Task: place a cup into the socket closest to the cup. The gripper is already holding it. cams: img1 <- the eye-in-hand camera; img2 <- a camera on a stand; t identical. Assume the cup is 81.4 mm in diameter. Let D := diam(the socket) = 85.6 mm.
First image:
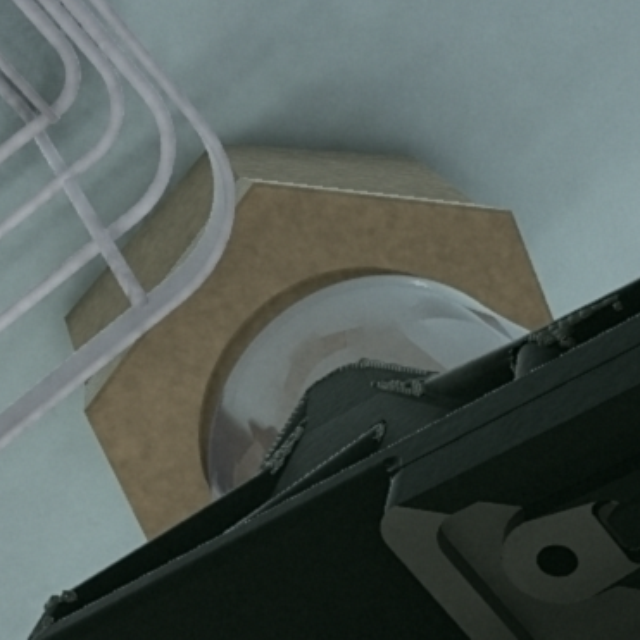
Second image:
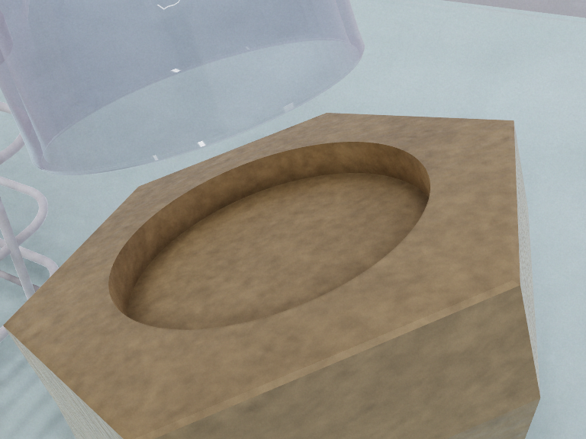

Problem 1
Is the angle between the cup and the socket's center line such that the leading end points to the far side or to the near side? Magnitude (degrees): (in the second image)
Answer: 1 degree to the near side
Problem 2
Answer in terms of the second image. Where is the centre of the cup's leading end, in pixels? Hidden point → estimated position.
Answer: [200, 99]
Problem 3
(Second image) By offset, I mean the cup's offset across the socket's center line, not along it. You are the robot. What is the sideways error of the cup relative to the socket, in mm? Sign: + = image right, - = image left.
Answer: -4 mm
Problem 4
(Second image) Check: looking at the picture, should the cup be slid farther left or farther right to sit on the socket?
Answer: Farther right
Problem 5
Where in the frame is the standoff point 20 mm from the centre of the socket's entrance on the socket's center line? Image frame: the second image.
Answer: [237, 149]
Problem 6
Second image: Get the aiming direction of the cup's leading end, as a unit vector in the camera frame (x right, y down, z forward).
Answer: [0.29, 0.85, 0.43]
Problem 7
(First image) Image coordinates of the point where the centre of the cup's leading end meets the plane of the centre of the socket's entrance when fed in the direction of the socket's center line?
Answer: [348, 409]
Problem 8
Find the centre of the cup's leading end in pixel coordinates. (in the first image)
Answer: [381, 445]
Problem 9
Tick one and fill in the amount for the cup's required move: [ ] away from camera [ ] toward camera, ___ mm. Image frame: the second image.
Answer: Toward camera, 4 mm
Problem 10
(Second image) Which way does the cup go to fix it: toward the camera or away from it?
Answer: Toward the camera, 4 mm.
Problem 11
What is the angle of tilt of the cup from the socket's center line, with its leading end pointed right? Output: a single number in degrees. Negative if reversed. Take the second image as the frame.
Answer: -1
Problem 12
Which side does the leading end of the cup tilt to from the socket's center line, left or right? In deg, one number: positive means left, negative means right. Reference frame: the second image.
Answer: 1
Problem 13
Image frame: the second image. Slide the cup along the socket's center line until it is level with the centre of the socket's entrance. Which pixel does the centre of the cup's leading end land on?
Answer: [248, 217]
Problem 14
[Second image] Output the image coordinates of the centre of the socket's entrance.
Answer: [264, 218]
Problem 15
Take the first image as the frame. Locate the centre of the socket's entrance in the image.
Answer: [360, 425]
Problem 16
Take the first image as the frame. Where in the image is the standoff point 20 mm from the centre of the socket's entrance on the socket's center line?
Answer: [379, 446]
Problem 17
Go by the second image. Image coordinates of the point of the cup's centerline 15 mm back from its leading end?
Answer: [177, 37]
